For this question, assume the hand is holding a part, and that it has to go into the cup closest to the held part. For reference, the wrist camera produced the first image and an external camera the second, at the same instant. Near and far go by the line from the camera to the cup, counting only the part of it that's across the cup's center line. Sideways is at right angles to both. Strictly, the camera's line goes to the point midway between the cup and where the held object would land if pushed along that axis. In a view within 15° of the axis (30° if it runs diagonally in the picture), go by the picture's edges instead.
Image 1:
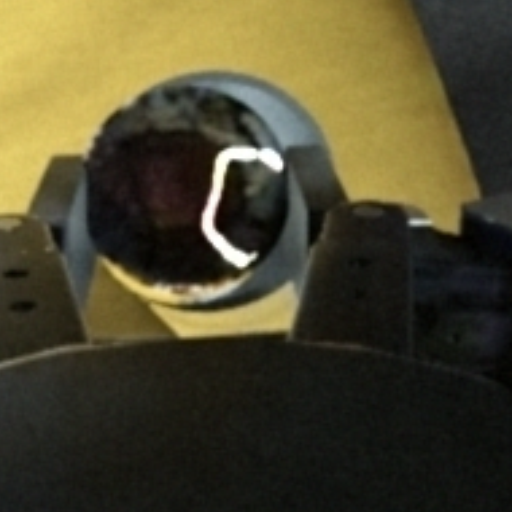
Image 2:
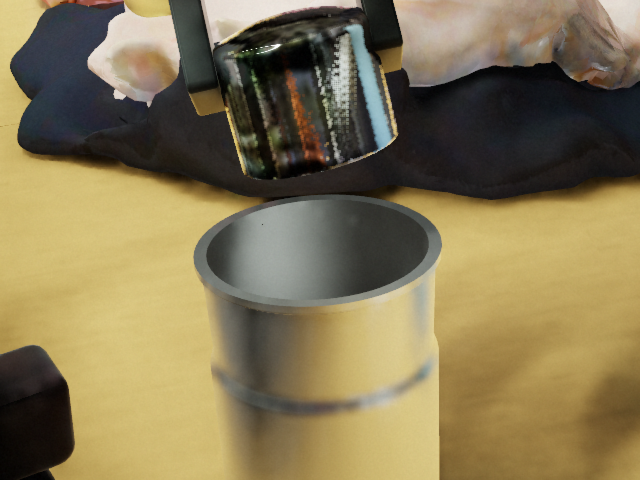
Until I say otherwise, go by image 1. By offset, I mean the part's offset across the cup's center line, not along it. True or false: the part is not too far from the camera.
True

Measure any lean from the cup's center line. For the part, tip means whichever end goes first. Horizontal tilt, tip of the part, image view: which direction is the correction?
Right

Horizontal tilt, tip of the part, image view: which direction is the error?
Left

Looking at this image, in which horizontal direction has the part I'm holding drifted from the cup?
To the left.

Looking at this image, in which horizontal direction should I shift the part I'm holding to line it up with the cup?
To the right.

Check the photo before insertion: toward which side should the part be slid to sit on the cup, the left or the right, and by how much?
The right, 7 mm

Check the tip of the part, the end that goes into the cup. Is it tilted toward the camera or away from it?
Away from it
